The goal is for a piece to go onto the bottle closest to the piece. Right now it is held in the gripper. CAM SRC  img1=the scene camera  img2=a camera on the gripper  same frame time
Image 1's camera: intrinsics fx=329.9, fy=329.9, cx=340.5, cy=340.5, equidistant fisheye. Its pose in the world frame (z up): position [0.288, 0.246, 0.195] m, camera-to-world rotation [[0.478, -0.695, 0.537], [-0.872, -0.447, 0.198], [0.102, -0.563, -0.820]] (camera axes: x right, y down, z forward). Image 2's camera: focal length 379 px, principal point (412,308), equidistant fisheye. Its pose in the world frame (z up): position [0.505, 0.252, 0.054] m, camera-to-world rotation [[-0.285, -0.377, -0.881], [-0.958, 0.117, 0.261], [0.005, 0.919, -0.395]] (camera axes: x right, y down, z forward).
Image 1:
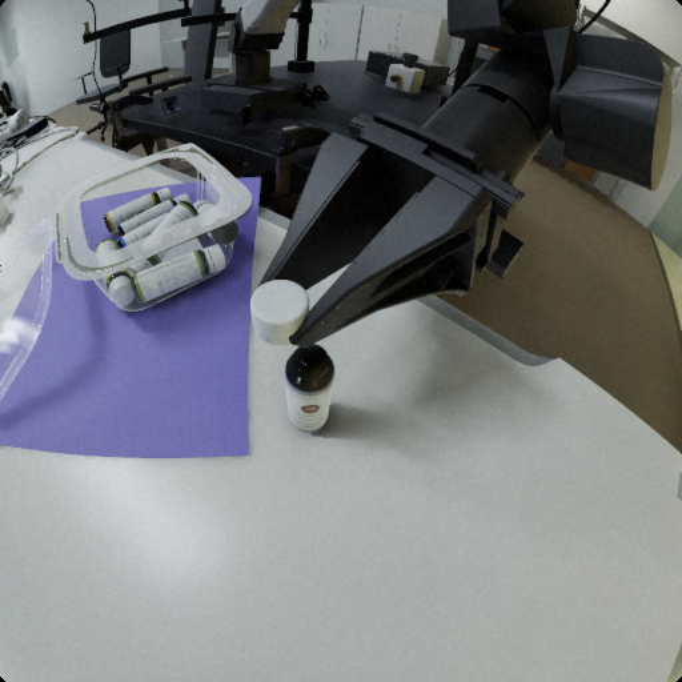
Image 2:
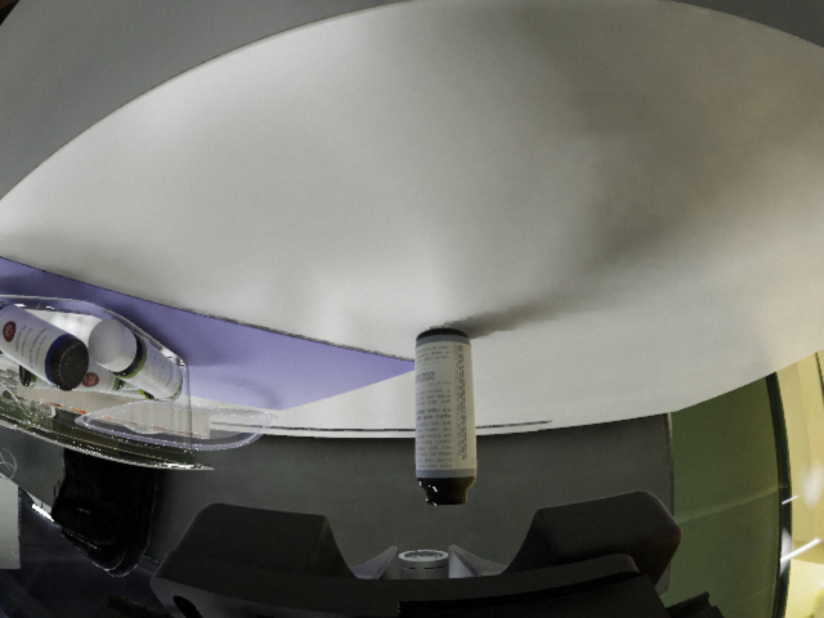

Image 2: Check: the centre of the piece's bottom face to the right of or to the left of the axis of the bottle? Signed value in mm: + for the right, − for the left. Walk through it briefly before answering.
Leading end at (423,555), bottle at (446,502)
Gap along the axis ≈ 23.8 mm
Pushed straight on, it lands at (423,501)
Its miss has a component of 23.4 px to the left
Scale that way ≈ 2.49 px/mm
Offset = 23.4 / 2.49 = 9.4 mm
Final answer: -9.4

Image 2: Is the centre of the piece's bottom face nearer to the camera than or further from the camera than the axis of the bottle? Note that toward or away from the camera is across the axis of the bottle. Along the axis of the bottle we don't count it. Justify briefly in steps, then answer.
Image 2: leading end at (423,555), bottle at (446,502)
Image 1: leading end at (280,323), bottle at (310,358)
Let g be the gap along the axis, d the offset away from image 2's camera, and s the offset to the right in image 2
s ≈ -9.4 mm
In image 2 it looks 22.9 mm out along the axis: 0.99 g - 0.11 d = 22.9
In image 1 it looks -12.1 mm across the axis (right is positive): -0.68 d + 0.74 s = -12.1
Solving: g = 24.0 mm, d = 7.6 mm
Final answer: Further
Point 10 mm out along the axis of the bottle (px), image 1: (311,345)
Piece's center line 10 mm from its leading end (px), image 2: (423,577)
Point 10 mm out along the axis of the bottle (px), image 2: (447,526)
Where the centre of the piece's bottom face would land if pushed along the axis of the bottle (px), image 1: (283,355)

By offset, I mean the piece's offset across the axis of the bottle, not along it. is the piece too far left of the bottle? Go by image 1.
yes
